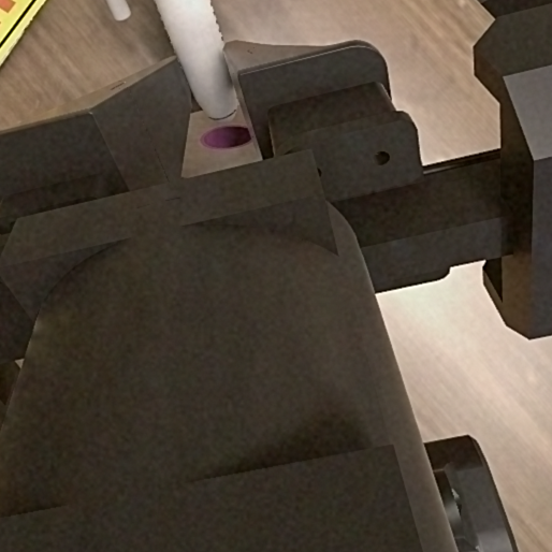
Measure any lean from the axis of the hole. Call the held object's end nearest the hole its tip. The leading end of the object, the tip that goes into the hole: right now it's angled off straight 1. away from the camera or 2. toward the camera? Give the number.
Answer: 1
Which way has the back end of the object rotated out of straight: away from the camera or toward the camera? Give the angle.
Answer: Toward the camera, 18°
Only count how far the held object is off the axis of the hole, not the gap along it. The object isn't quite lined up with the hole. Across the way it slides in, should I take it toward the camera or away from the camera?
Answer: toward
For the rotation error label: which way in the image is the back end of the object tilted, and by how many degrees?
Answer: Left, 11°
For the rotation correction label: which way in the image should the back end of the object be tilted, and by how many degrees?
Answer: Right, 11°
